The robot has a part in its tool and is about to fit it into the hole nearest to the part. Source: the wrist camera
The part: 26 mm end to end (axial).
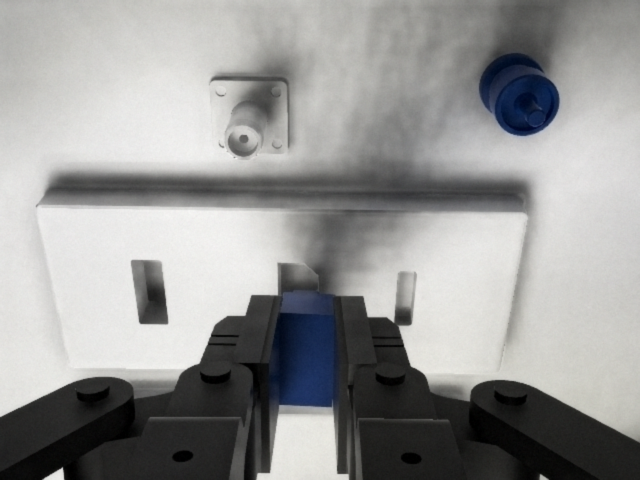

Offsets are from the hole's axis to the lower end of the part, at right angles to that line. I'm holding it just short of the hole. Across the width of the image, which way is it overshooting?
To the right.
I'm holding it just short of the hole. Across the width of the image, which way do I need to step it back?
To the left.
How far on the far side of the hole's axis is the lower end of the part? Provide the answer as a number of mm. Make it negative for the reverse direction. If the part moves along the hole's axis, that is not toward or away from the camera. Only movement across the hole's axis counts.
5.2
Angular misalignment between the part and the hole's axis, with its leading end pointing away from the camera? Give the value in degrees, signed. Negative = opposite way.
19
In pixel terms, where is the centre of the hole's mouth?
(298, 294)
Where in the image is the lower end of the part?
(308, 322)
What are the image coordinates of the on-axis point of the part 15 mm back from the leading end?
(307, 342)
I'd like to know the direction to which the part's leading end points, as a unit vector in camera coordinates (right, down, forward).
[0.00, -0.20, 0.98]
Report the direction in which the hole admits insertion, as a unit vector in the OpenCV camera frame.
[0.01, -0.50, 0.87]
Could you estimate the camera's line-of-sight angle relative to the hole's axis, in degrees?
34
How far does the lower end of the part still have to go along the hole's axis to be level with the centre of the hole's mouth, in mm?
4.4 mm
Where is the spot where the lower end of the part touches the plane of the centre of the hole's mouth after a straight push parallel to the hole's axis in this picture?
(308, 312)
